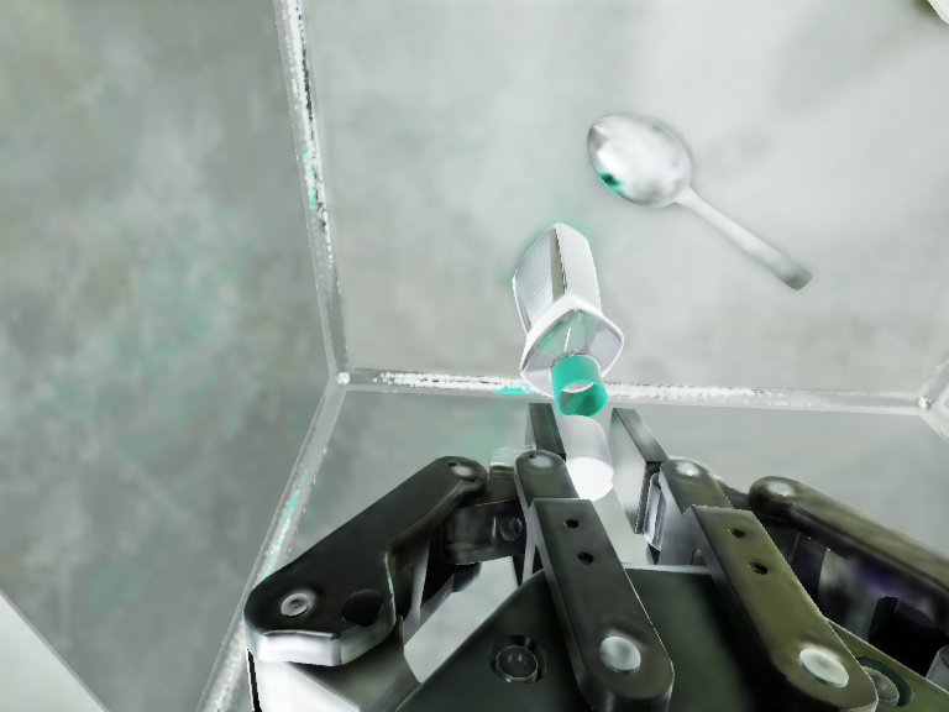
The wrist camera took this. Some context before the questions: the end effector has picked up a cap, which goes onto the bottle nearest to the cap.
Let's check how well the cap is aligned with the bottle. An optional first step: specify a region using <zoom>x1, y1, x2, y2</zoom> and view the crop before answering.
<zoom>440, 280, 650, 490</zoom>
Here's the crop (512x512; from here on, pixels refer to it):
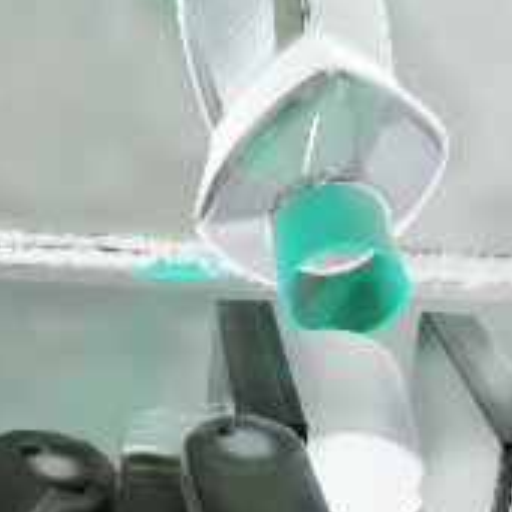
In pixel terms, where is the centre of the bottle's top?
(343, 293)
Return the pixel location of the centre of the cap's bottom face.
(316, 389)
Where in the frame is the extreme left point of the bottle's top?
(279, 305)
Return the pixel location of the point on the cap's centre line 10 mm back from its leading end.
(327, 446)
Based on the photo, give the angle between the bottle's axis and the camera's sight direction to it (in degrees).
42
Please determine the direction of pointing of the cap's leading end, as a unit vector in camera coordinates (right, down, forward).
[-0.01, -0.61, 0.79]
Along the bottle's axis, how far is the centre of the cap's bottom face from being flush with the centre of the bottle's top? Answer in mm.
27 mm
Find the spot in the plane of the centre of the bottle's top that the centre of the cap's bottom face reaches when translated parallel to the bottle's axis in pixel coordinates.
(292, 264)
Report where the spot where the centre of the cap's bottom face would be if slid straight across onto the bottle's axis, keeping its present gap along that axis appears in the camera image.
(372, 420)
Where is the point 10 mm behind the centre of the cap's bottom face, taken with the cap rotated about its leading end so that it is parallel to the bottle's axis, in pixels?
(326, 444)
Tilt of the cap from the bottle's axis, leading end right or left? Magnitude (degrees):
1 deg left
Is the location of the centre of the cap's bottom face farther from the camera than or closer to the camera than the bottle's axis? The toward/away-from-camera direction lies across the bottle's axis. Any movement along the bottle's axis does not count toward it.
Closer
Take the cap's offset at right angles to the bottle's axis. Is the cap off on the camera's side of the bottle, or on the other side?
the camera's side
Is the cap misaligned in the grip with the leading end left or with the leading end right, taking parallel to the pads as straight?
Left
